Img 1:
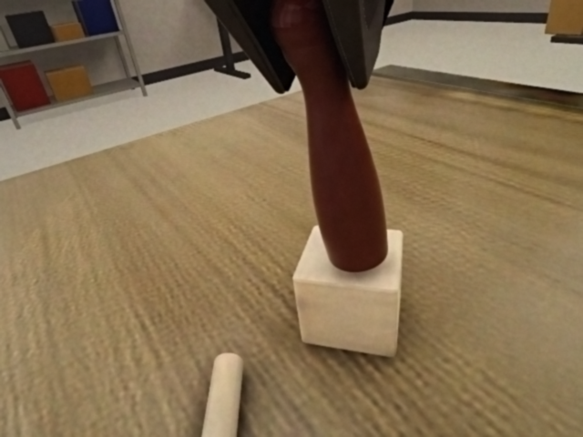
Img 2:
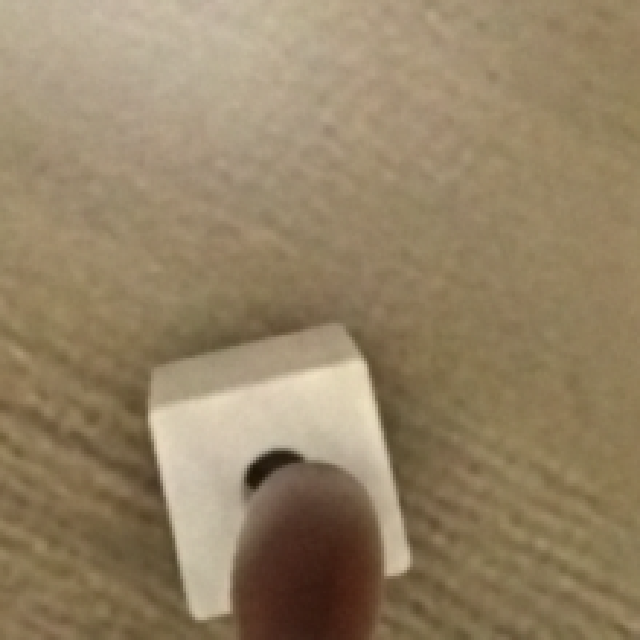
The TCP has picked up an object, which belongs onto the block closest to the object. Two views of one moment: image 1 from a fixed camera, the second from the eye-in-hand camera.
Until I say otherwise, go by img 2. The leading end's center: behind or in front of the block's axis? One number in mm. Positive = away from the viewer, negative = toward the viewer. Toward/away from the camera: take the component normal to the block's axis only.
4
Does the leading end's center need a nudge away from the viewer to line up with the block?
no
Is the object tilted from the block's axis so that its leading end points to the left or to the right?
right
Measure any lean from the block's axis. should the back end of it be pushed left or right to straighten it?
right
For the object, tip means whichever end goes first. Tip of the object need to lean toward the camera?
No
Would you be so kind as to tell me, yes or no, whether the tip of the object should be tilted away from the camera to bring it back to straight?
Yes
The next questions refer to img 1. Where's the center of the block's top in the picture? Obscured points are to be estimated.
(350, 252)
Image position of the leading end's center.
(357, 253)
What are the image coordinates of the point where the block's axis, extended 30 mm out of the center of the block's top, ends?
(346, 163)
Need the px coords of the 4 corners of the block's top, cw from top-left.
(313, 223), (403, 228), (398, 289), (290, 278)
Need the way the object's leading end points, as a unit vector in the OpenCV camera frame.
[0.22, 0.82, 0.53]
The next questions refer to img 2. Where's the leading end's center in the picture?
(311, 524)
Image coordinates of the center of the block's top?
(280, 491)
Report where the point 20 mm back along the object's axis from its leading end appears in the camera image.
(311, 586)
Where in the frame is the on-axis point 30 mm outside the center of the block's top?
(299, 566)
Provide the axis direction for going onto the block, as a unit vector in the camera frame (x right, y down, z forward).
[-0.07, 0.07, 1.00]
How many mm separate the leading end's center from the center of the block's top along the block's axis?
3 mm
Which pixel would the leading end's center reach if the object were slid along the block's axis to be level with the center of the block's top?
(309, 517)
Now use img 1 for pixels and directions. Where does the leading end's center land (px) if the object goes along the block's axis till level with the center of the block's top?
(358, 261)
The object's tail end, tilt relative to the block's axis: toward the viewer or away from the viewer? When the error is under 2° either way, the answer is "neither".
neither
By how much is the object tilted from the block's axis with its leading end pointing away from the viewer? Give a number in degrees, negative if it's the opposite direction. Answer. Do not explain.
1
